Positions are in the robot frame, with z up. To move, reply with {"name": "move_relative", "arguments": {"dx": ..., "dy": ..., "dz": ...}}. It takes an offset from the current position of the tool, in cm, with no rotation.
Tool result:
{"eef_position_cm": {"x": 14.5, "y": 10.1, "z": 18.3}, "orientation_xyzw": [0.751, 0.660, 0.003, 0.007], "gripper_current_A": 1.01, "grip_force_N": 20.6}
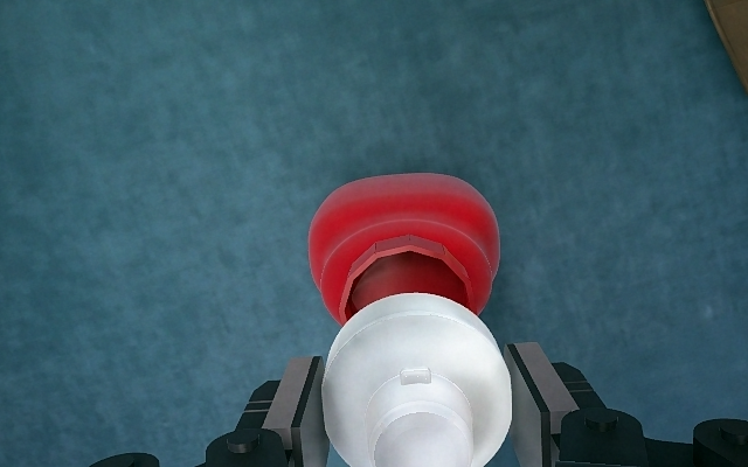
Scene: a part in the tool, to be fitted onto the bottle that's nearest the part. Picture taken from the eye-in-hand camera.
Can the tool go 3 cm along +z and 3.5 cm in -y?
{"name": "move_relative", "arguments": {"dx": 0.0, "dy": -3.5, "dz": 3.0}}
